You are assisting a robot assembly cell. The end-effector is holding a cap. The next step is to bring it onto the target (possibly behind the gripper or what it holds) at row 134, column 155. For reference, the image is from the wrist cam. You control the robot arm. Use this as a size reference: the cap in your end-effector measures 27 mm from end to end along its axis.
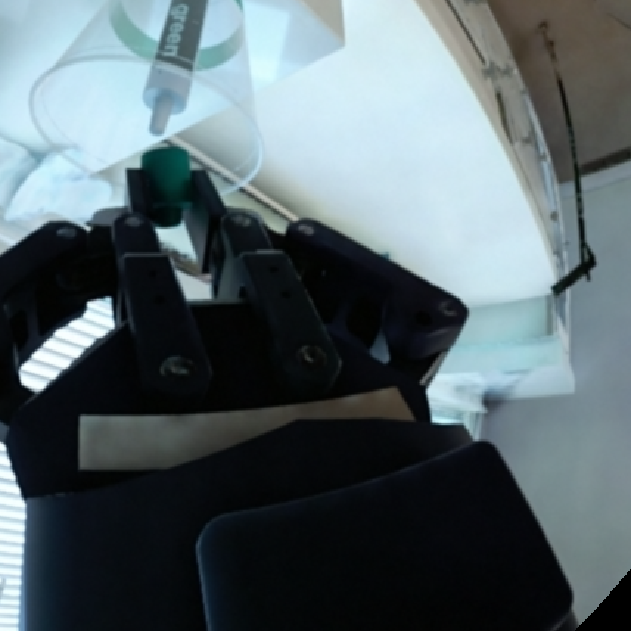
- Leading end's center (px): (164, 154)
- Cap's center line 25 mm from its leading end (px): (167, 220)
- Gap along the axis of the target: 4.3 mm
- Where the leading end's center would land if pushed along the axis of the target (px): (167, 144)
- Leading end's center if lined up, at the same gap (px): (152, 144)
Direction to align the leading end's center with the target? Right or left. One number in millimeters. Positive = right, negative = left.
-5.2
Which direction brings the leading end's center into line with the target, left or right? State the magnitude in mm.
Left, 5.2 mm
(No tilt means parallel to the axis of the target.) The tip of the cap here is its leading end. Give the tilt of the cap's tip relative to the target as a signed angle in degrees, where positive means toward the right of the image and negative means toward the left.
-16°
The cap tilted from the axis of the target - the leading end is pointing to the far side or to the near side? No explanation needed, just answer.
Near side
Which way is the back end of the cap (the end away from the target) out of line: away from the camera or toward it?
Away from the camera
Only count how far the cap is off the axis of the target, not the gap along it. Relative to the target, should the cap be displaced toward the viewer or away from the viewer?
Toward the viewer
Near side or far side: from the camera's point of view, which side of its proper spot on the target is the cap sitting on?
Far side
